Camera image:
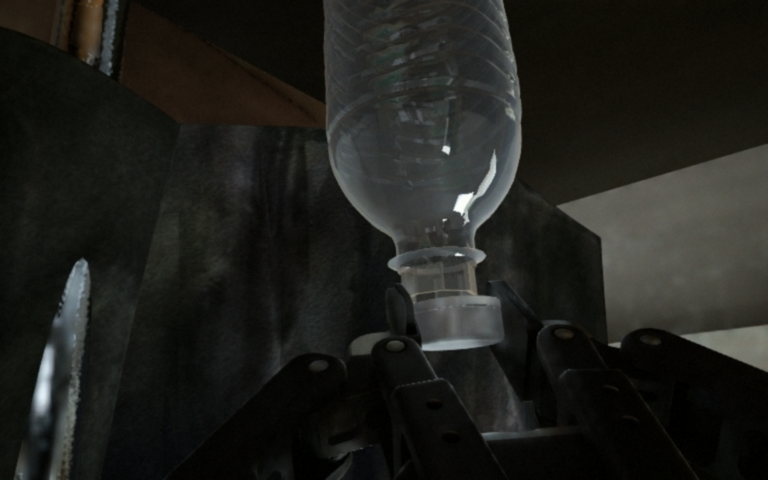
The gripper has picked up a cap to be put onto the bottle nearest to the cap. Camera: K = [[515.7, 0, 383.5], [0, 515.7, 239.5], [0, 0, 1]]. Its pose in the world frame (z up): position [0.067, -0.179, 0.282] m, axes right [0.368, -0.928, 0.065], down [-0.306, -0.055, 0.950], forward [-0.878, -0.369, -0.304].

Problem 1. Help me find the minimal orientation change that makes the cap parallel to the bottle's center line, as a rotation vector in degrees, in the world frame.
[0, 0, 0]

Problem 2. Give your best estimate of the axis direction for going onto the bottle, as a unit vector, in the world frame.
[0.00, 0.00, -1.00]

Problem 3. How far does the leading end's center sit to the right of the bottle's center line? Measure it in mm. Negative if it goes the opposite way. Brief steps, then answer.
Leading end at (452, 305), bottle at (440, 297)
Gap along the axis ≈ 3.2 mm
Pushed straight on, it lands at (451, 294)
Its miss has a component of 11.0 px to the right
Scale that way ≈ 3.24 px/mm
Offset = 11.0 / 3.24 = 3.4 mm
So: +3.4

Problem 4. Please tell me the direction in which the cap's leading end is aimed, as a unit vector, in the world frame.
[0.00, 0.00, -1.00]

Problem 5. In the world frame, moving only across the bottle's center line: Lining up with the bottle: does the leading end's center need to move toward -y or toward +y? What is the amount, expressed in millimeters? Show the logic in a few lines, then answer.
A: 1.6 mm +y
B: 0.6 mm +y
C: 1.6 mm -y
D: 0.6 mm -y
Move to the right ≈ -3.4 mm, along [0.49, -0.87, 0.00]
Move away from the viewer ≈ 2.8 mm, along [-0.87, -0.49, 0.00]
y: -3.4 × -0.87 + 2.8 × -0.49 = 1.6 mm
So: A
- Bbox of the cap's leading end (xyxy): [405, 295, 499, 313]
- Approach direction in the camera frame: [-0.06, -0.95, 0.30]
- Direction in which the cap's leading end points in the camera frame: [-0.07, -0.95, 0.31]
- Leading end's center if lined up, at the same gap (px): (441, 307)
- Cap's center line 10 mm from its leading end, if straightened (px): (455, 338)
